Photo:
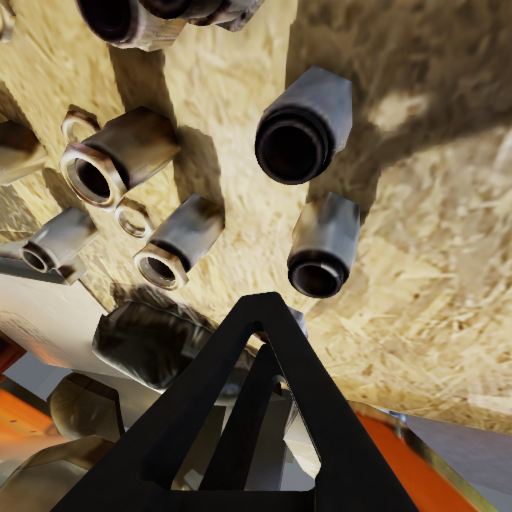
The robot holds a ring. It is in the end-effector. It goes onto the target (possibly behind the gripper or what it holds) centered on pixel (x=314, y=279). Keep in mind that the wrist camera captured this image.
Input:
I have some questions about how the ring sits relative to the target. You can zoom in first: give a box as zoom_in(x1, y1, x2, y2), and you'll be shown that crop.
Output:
zoom_in(210, 190, 400, 380)
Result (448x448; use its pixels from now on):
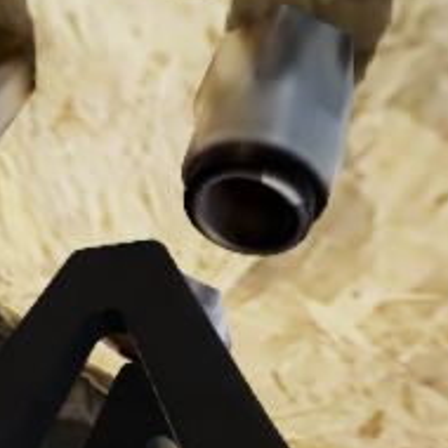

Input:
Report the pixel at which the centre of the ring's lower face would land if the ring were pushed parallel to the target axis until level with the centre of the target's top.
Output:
(174, 246)

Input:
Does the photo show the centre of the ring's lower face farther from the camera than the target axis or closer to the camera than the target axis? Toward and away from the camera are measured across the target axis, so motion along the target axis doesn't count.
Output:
Farther

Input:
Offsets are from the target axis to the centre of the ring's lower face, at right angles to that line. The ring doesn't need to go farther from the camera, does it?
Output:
No, it doesn't.

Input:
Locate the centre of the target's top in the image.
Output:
(245, 211)

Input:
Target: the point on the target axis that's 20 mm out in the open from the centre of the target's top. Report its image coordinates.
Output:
(217, 306)

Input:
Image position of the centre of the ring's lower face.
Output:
(151, 307)

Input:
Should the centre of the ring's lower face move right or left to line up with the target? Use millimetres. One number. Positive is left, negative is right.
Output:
-9.5

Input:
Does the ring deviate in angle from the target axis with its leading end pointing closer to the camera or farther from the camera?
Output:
Closer

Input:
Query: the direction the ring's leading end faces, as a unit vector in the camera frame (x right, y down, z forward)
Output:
[0.33, -0.67, 0.66]

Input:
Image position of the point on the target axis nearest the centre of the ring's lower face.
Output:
(226, 275)

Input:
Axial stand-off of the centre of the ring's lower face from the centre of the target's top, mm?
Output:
14.1 mm

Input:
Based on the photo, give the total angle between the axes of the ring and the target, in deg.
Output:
3.1°
